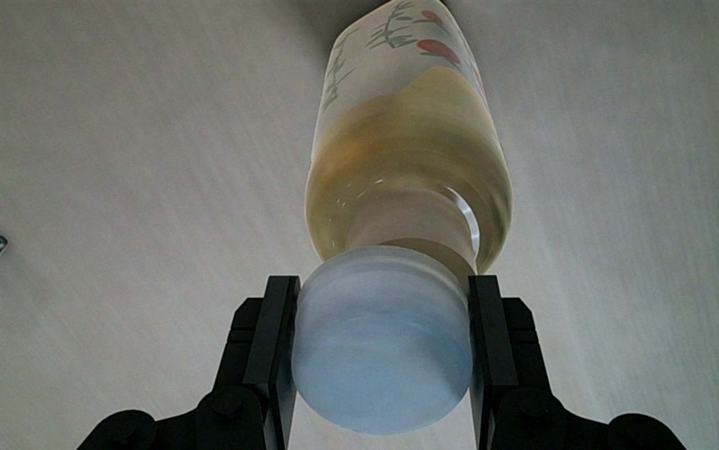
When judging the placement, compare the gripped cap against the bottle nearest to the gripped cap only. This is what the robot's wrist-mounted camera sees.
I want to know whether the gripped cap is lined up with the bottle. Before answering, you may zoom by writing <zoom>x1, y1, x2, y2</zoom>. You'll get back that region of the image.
<zoom>260, 140, 570, 450</zoom>
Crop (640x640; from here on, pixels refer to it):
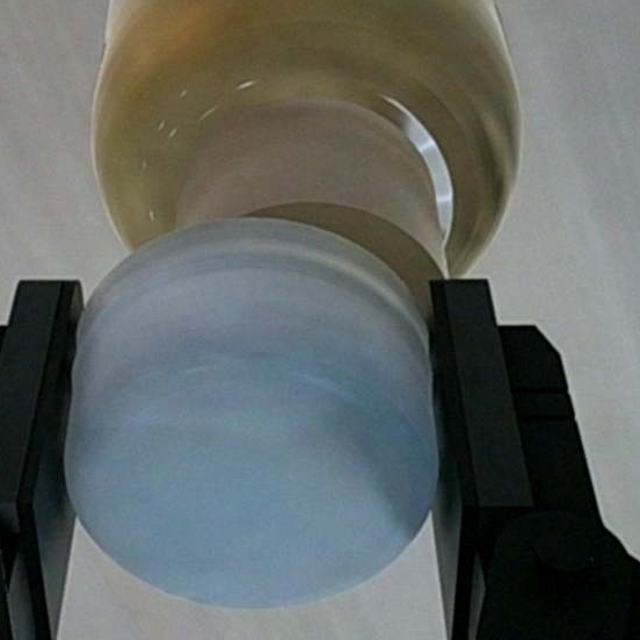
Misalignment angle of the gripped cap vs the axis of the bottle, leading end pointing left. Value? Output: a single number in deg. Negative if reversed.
1
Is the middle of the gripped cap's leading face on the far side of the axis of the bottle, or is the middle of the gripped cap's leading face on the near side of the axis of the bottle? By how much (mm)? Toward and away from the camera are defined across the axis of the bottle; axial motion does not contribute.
near side, 2 mm
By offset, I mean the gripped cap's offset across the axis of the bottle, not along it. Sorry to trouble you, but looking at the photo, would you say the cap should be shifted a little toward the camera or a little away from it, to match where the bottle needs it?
away
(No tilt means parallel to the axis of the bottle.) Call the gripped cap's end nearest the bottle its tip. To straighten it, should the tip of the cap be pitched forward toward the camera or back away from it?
The tip should be pitched back away from the camera.
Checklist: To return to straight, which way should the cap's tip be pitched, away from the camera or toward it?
The tip should be pitched 3° away from the camera.
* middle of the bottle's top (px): (308, 324)
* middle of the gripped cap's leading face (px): (252, 361)
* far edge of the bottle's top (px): (306, 436)
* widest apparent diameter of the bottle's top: 290 px
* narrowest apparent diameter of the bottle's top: 233 px
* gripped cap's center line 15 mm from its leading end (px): (250, 453)
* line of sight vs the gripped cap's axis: 41°
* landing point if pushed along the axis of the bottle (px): (253, 309)
